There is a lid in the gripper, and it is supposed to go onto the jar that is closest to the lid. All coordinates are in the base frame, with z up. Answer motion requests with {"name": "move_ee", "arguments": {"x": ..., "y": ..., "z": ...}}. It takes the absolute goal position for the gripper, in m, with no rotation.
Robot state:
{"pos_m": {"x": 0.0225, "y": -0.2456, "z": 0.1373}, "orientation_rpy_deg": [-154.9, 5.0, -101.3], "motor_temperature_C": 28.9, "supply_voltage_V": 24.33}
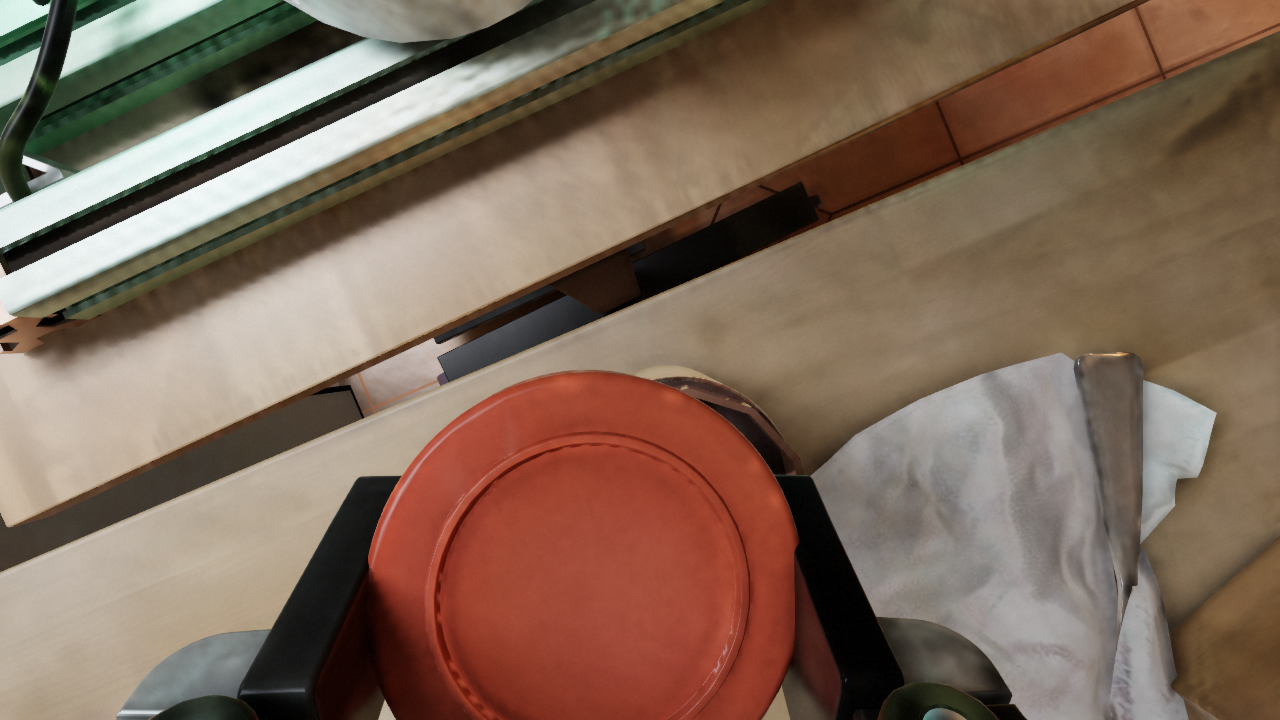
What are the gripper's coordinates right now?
{"x": 0.0225, "y": -0.2456, "z": 0.1373}

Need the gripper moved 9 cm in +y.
{"name": "move_ee", "arguments": {"x": 0.0225, "y": -0.1556, "z": 0.1373}}
